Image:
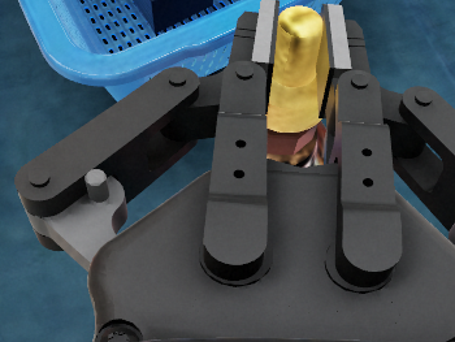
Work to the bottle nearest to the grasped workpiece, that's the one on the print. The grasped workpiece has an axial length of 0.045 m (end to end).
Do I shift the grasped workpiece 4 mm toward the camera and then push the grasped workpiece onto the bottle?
Not yet. Tilt the grasped workpiece's tail end 3° toward the camera, pivoting on its lower end. Then make that move, and push it straight on.
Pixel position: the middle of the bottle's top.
[283, 109]
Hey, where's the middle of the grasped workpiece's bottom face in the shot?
[285, 97]
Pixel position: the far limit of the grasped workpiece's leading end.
[293, 65]
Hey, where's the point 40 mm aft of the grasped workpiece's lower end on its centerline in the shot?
[299, 31]
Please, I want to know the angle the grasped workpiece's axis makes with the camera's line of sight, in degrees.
36°
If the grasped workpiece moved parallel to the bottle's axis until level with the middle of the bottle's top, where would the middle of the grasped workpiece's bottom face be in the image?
[285, 100]
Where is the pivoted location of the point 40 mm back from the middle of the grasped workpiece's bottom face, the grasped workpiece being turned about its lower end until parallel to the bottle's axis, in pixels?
[300, 36]
